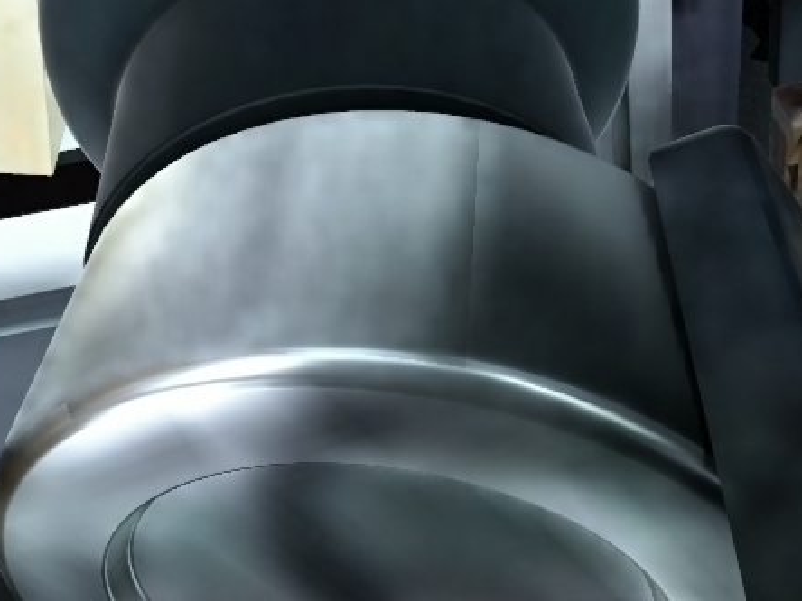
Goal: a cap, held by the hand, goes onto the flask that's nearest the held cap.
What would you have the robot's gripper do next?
Tilt the cap's back end 10° to the right and 2° away from the viewer, pivoting on its leading end. Move the cap 4.2 mm to the left and 0.5 mm toward the viewer. Then push it straight on.

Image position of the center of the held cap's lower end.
(411,366)

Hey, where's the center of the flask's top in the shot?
(357,297)

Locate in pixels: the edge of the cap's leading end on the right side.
(762,389)

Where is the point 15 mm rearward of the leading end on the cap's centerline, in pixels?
(393,534)

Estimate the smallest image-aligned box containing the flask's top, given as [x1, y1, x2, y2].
[82, 88, 626, 448]

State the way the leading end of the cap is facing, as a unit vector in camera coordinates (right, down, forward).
[0.14, -0.60, 0.79]

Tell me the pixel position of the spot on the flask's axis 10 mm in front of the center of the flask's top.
(363,392)

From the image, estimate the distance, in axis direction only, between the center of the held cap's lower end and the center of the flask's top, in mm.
7.5 mm

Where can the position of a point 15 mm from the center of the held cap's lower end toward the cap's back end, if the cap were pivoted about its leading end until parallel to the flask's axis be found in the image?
(430,538)

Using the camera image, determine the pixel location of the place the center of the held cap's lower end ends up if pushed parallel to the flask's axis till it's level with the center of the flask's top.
(404,296)
